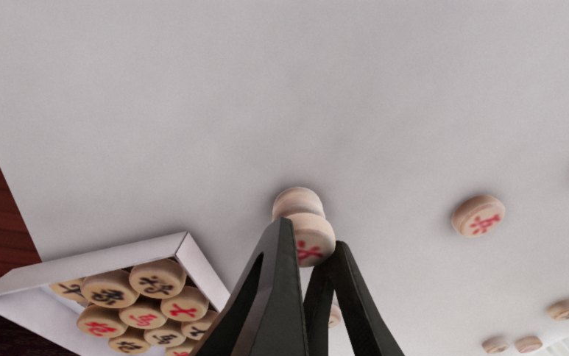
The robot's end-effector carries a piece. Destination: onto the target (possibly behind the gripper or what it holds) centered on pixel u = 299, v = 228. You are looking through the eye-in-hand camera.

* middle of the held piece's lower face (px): [302, 233]
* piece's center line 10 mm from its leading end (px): [304, 251]
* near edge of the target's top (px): [296, 206]
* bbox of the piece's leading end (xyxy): [272, 211, 332, 252]
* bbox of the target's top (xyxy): [273, 206, 325, 247]
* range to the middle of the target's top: 11.8 cm
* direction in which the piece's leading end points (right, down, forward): [-0.06, -0.74, 0.67]
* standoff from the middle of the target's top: 11.0 mm
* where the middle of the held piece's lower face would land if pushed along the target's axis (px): [300, 218]
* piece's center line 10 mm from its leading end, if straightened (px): [304, 249]

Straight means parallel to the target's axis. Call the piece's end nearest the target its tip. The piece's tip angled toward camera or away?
toward

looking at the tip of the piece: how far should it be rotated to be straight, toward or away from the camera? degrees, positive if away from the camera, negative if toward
+7°

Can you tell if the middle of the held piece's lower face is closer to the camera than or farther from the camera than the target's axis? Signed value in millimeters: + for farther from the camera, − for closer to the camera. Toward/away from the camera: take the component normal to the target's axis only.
-6.1

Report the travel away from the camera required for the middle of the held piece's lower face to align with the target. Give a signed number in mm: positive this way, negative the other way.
6.1
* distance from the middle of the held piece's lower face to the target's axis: 6.2 mm
